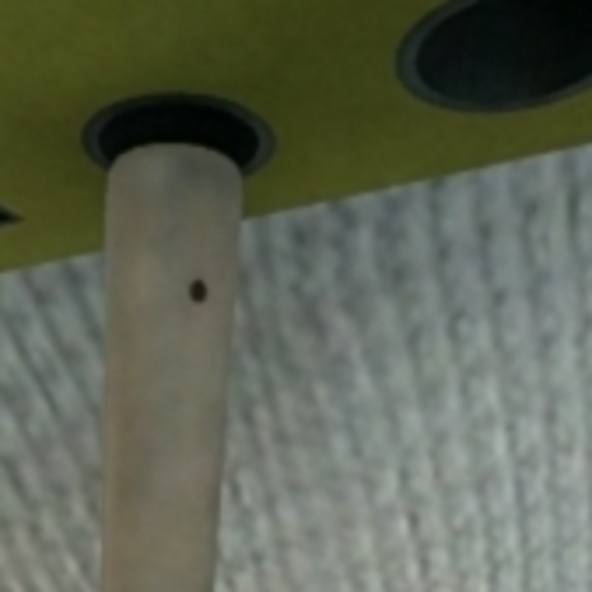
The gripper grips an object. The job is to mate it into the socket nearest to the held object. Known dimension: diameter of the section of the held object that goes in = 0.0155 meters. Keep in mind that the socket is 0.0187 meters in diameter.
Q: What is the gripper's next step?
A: Swing the object's back end 6 degrees closer to the camera, pivoting on its leading end. Shift the object 4 mm farther from the camera. Then slide it straight in.
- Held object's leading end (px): (176, 159)
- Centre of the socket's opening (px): (178, 145)
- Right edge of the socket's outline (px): (259, 147)
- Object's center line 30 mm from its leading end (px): (162, 466)
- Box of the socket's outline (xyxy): [98, 102, 258, 181]
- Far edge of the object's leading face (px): (175, 180)
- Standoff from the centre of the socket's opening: 3 mm
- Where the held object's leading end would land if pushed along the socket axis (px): (177, 126)
